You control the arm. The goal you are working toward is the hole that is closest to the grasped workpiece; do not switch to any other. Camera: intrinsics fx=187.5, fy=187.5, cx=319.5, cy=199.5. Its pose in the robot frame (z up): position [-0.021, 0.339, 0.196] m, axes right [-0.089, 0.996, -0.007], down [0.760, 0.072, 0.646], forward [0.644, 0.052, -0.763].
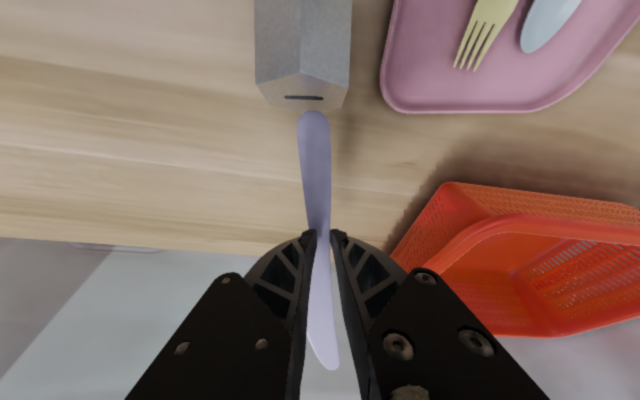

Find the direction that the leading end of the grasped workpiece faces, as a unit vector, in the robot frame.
[-0.84, -0.11, -0.54]
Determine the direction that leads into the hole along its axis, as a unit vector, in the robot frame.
[-0.83, -0.05, -0.55]
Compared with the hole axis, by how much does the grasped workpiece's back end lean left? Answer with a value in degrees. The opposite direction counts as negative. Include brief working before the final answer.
Leading end at [312, 110]
50 mm back along its center line: [316, 196]
If it were straight, that would be at [311, 196]
The difference has a component of 5.0 px right
At about 1.63 px/mm, that's 5.0 / 1.63 = 3.1 mm
Its back end leans asin(3.1 / 50) = 4° that way, so its leading end points left
So: -4
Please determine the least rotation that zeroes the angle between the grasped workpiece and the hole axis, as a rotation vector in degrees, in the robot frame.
[2, -1, -3]
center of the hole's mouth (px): [303, 97]
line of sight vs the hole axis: 69 degrees
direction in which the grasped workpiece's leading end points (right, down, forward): [-0.03, -0.99, -0.14]
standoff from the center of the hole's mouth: 6.2 mm
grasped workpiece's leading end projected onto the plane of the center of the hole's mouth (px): [313, 99]
